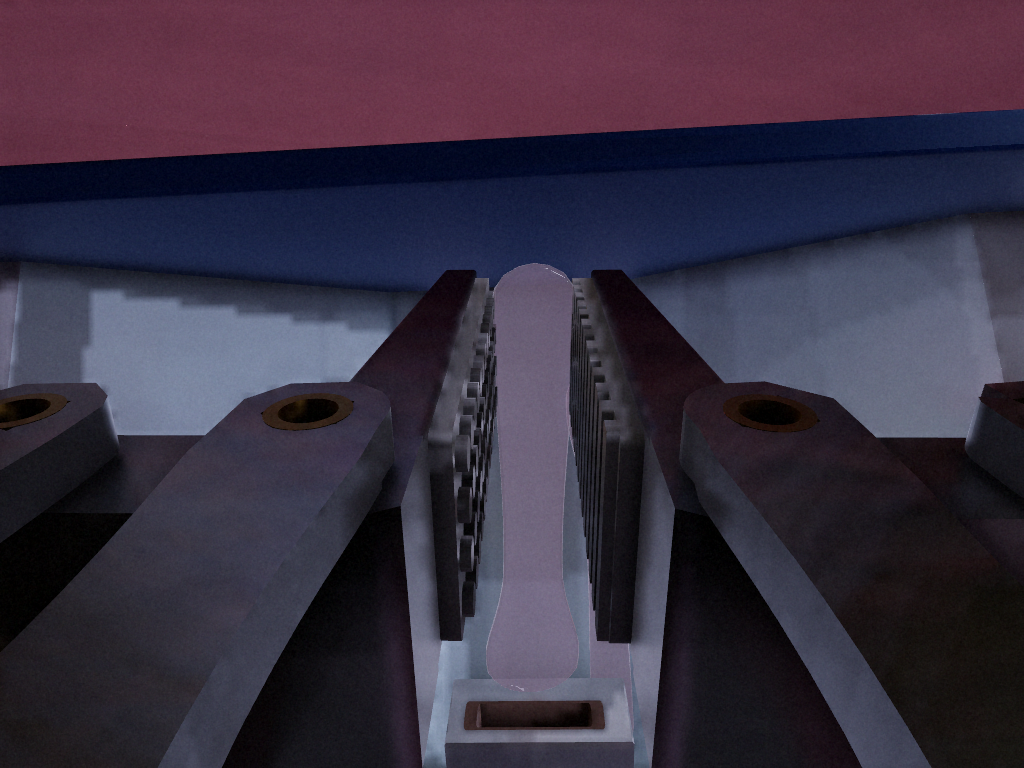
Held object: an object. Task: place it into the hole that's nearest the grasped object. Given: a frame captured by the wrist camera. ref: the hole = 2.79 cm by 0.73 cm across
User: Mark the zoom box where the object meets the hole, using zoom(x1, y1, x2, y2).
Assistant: zoom(350, 248, 870, 768)
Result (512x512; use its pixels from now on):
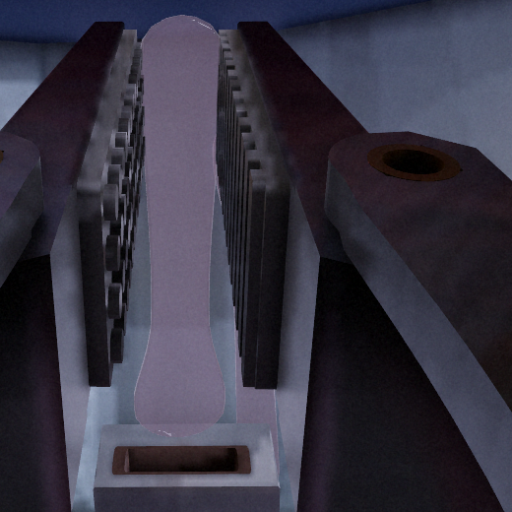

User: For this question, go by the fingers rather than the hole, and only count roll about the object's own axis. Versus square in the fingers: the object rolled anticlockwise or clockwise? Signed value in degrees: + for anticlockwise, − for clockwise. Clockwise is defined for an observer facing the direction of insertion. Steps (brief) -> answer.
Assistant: Across its leading end, its midline runs from (161, 436) to (198, 433)
Square in the fingers, that would run from (160, 434) to (198, 435)
So it's rolled about 4° anticlockwise
=> +4

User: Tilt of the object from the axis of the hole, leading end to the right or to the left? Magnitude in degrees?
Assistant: Left, 1 deg

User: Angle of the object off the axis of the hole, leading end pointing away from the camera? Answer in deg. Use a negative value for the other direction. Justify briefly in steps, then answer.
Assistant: If it were straight, the object would be seen about 46° from end-on
It's seen about 27° from end-on
Its rear end leans 46 - 27 = 19° nearer to the camera, so its leading end points further from the camera
=> +19

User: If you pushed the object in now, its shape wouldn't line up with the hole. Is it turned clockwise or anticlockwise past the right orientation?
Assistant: It's turned anticlockwise past it.

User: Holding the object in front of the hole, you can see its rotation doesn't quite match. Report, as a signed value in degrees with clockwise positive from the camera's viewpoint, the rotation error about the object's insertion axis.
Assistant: -4 degrees

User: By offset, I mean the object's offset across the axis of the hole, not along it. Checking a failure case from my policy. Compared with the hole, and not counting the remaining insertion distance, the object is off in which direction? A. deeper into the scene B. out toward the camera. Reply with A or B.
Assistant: A

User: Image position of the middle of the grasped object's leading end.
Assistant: (179, 435)

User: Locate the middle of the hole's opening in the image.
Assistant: (181, 459)

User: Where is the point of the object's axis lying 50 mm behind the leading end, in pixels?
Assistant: (180, 317)

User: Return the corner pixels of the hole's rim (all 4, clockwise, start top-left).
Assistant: (126, 448), (236, 447), (239, 471), (123, 472)

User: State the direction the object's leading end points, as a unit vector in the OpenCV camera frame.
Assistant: [0.02, 0.77, 0.63]

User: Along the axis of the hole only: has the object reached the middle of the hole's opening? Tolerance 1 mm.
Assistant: Yes

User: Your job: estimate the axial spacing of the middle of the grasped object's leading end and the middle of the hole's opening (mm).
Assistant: 0.6 mm

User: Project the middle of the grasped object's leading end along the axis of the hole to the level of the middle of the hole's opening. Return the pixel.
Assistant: (179, 436)

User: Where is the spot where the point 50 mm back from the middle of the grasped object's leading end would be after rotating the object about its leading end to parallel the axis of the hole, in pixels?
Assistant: (173, 265)
